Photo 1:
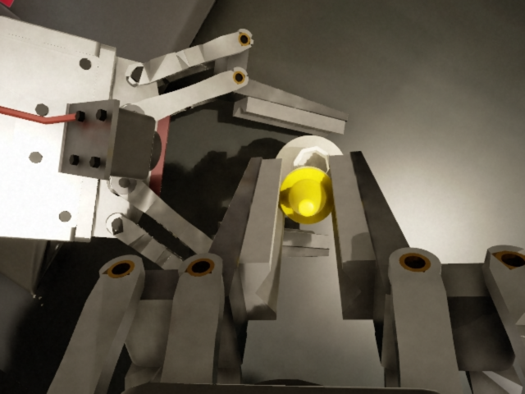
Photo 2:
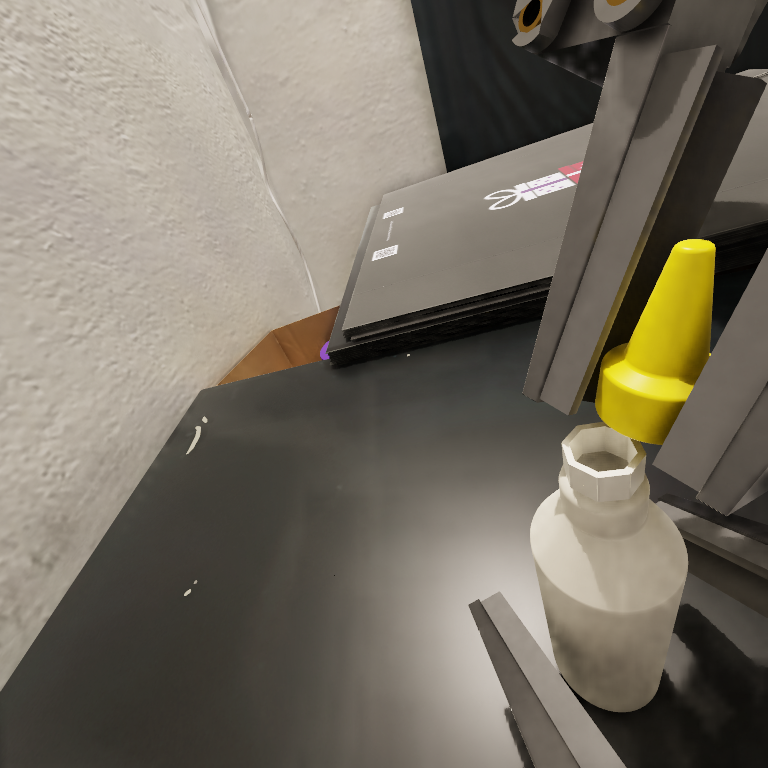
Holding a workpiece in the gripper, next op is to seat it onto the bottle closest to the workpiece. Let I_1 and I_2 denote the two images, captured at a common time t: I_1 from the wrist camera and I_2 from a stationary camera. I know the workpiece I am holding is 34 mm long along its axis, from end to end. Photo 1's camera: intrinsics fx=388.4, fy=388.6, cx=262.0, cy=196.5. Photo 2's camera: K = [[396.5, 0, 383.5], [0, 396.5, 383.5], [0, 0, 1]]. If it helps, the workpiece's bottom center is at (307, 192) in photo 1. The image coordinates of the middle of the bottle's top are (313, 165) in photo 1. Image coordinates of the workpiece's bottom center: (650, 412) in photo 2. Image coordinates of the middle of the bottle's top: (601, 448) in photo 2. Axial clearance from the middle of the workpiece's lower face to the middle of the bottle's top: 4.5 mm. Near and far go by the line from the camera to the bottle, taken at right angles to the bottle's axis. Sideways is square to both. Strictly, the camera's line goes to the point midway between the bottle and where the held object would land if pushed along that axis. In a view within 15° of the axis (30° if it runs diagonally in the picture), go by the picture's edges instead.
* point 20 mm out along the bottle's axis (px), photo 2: (601, 374)
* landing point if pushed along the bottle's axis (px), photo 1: (307, 192)

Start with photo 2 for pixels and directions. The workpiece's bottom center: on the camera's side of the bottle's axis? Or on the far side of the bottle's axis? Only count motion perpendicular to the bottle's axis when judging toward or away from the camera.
far side

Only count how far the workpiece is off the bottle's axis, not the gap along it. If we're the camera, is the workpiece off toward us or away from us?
away from us

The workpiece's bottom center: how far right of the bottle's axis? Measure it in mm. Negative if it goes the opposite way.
8.1

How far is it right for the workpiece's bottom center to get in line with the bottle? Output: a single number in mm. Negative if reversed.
-8.1

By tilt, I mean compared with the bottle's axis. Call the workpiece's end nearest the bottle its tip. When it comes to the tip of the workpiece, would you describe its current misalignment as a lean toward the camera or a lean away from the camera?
Toward

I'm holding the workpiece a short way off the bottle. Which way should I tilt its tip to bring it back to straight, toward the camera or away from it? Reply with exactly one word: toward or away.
away
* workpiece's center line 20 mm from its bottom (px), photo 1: (307, 200)
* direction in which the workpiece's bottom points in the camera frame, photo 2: [0.18, 0.80, 0.57]
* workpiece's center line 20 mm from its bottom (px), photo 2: (673, 324)
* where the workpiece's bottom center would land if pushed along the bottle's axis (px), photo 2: (648, 427)
